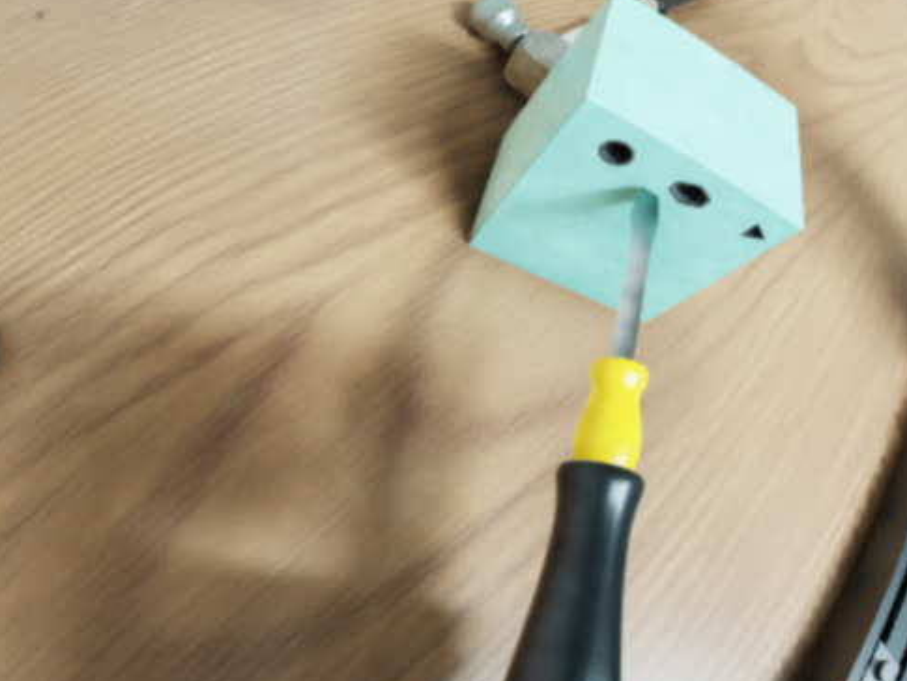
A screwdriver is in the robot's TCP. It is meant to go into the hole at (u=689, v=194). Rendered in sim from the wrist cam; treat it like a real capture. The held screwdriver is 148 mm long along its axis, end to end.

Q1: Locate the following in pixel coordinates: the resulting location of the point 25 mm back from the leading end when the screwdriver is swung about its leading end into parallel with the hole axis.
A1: (637, 276)
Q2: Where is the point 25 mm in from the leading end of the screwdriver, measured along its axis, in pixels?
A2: (634, 280)
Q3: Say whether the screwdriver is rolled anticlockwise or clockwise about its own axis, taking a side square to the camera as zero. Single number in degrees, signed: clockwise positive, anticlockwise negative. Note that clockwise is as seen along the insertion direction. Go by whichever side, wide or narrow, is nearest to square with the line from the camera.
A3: 34.3
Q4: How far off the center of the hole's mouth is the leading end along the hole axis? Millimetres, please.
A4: 1 mm
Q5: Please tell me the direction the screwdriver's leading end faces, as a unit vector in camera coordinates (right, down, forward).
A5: [0.18, -0.92, 0.35]
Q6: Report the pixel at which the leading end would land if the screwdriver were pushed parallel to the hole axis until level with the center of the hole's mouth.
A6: (649, 188)
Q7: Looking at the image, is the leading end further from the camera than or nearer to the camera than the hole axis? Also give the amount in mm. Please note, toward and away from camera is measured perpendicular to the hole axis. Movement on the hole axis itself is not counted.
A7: 0 mm
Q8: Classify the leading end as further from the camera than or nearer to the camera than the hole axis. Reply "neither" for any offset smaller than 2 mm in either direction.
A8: neither
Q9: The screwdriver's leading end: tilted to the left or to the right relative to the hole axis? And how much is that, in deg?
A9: 1.3° right
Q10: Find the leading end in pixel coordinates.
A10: (649, 192)
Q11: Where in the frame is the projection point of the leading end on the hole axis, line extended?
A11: (689, 198)
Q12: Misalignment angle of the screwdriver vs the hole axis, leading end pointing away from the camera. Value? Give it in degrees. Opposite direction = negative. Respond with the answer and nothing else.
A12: -4.2
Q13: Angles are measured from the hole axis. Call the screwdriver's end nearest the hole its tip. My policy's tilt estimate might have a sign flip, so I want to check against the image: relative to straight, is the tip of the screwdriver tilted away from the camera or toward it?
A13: The tip is tilted toward the camera.
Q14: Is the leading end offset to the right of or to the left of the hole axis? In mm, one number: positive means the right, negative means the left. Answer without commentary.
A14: -10
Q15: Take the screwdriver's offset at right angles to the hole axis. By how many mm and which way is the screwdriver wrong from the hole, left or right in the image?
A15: 10 mm left
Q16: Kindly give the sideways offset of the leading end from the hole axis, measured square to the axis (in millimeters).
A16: 10
